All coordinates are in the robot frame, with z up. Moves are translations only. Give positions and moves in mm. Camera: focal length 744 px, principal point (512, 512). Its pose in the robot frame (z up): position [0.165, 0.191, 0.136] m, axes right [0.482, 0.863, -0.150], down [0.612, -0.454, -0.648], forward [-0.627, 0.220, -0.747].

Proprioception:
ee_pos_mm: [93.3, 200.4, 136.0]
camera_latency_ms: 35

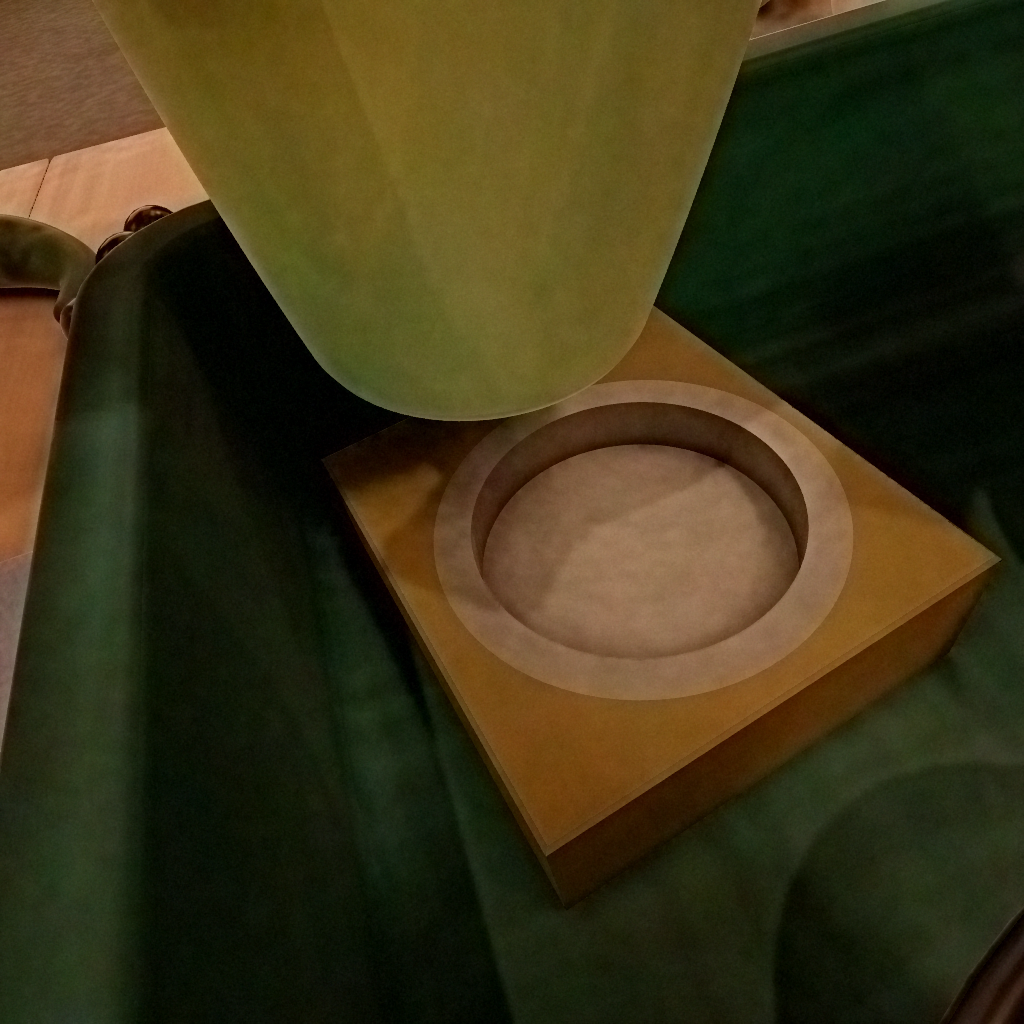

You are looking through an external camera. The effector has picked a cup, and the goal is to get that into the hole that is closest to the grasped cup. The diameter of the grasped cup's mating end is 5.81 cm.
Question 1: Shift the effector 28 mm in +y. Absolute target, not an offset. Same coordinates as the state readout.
[93.3, 228.4, 136.0]
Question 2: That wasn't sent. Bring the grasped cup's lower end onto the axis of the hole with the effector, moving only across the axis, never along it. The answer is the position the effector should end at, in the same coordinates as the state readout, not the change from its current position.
[117.1, 212.3, 136.0]
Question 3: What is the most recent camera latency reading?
35 ms
